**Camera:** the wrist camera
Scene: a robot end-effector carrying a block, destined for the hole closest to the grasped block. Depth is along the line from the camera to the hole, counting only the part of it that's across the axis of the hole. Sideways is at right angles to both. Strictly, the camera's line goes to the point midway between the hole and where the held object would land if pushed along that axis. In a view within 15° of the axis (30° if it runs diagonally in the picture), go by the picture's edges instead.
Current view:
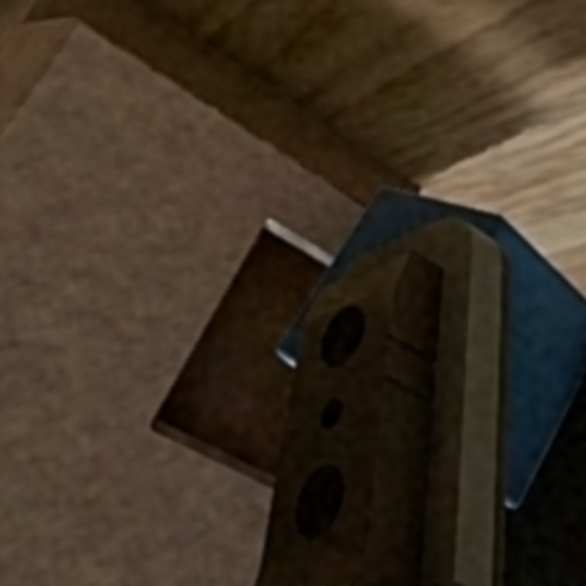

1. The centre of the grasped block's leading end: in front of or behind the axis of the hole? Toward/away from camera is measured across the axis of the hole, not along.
behind

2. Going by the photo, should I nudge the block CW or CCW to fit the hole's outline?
Nudge it 6.4° CCW.

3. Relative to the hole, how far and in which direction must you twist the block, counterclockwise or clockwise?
Twist it 6.4° counterclockwise.

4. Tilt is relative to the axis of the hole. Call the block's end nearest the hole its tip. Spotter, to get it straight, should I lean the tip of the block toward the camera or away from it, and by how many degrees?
Away from the camera, 6.9°

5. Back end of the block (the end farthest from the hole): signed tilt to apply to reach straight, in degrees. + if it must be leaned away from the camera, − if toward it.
-6.9°

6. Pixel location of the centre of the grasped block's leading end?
x=388, y=313

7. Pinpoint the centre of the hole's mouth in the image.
x=296, y=365

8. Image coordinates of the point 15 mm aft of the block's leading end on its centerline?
x=456, y=341

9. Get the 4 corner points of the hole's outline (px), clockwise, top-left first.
x=267, y=217, x=423, y=312, x=324, y=514, x=147, y=428

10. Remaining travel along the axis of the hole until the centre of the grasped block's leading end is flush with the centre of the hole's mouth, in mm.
7.4 mm

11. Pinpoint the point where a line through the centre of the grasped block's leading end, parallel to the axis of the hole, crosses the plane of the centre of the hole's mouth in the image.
x=362, y=303

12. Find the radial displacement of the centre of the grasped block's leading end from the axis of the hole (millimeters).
12.4

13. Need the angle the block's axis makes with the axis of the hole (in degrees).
6.9
